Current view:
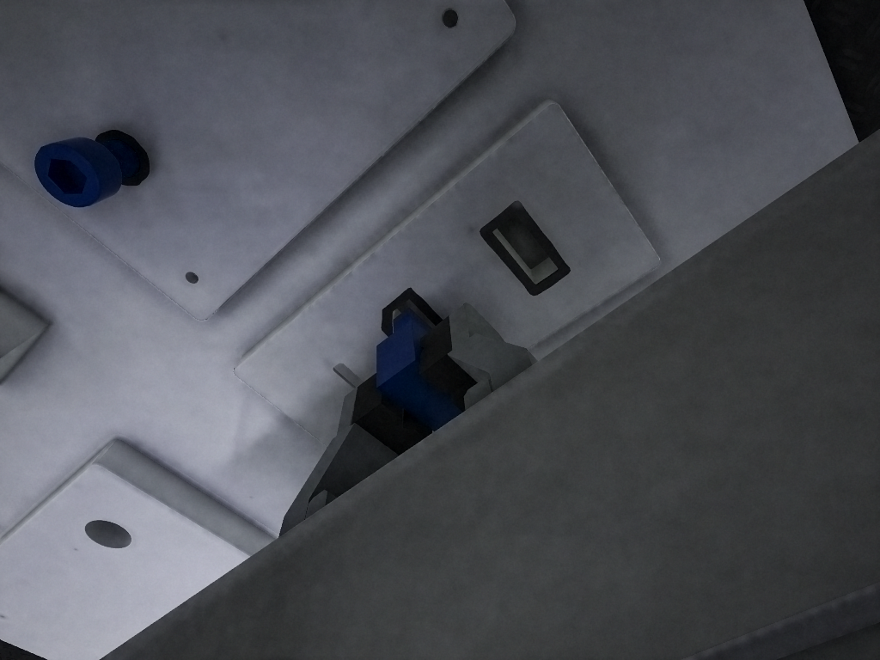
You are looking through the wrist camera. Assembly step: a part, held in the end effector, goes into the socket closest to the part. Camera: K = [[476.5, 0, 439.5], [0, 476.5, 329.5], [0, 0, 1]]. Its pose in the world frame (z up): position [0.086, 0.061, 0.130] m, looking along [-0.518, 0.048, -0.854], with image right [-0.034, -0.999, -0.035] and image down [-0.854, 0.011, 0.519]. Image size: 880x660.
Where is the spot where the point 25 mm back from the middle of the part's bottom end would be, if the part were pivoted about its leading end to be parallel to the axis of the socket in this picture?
[410, 389]

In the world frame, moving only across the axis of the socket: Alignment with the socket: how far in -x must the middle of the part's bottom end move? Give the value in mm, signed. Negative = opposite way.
0.3

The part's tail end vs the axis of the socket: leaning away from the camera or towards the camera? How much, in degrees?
Away, 3.2°

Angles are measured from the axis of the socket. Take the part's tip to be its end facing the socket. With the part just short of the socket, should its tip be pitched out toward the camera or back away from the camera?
Back away from the camera

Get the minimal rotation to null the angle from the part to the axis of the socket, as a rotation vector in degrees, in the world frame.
[-8, 5, 0]

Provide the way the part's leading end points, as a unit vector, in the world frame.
[0.08, 0.14, -0.99]

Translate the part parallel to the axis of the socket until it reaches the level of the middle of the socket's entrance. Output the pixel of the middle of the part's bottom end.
[418, 330]

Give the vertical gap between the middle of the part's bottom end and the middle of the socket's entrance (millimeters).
1.6 mm

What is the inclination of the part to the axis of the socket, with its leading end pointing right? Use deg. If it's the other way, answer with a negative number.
-8.6

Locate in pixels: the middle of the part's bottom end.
[418, 333]

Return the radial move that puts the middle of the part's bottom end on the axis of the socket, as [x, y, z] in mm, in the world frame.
[-0.3, 0.2, 0.0]

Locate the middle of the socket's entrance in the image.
[418, 331]

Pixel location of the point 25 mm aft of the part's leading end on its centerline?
[425, 395]

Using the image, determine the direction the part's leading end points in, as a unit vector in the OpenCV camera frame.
[-0.11, -0.58, 0.81]
